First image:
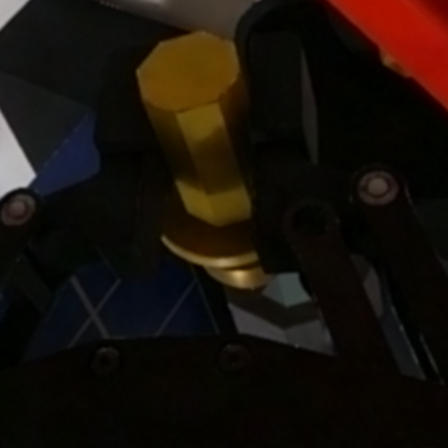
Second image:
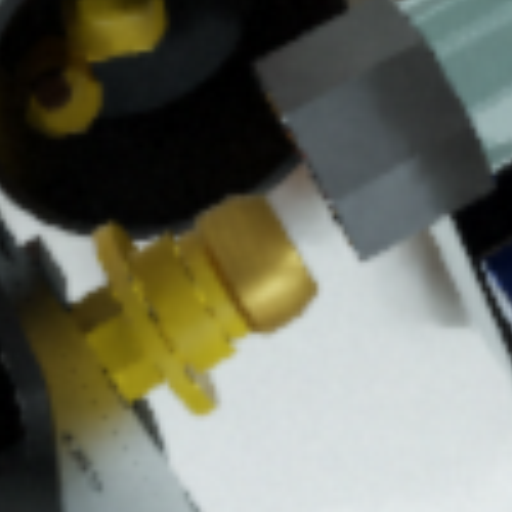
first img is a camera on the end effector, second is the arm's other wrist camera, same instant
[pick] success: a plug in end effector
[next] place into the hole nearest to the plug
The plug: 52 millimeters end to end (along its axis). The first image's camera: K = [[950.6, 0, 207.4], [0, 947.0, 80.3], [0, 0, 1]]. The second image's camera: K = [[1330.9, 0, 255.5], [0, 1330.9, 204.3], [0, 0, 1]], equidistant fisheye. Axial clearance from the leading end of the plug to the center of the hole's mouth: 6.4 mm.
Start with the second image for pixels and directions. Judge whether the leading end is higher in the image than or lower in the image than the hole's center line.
Lower

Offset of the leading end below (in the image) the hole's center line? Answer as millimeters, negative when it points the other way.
7.7

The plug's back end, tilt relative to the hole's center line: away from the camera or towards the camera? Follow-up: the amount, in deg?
1° towards

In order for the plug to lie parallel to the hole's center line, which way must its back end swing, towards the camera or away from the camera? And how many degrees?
1° away

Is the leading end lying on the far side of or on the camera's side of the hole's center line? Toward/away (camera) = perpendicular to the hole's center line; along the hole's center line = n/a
Camera's side

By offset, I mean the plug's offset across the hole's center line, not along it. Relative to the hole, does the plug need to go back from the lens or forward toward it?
Back from the lens, 1.2 mm.
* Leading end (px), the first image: (250, 253)
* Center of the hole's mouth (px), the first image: (293, 255)
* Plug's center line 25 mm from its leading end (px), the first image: (224, 176)
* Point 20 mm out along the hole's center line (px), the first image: (278, 195)
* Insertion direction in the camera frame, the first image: [0.20, 0.67, 0.72]
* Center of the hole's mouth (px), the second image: (306, 165)
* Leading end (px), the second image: (292, 241)
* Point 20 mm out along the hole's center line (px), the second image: (173, 239)
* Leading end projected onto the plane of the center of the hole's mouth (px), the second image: (335, 217)
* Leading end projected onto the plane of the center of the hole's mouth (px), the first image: (256, 271)

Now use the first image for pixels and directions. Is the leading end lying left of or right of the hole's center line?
Left
